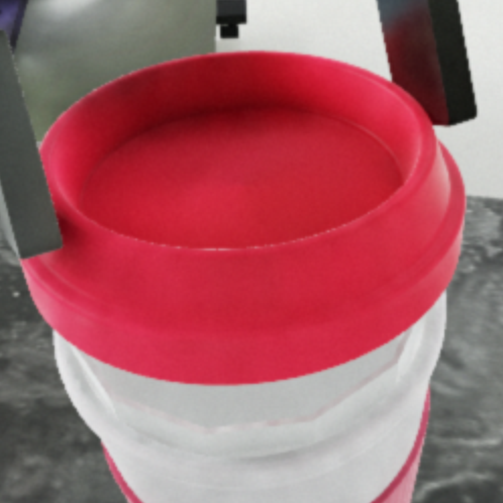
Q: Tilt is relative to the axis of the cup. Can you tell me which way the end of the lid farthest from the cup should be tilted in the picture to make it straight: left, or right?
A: Left
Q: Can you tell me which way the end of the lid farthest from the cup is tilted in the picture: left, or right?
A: Right
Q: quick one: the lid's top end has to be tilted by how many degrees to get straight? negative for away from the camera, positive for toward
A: +11°
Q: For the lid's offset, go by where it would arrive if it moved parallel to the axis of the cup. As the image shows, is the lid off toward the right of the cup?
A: Yes
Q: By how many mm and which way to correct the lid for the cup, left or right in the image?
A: 1.2 mm left
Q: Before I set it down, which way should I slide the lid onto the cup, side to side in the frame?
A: Left
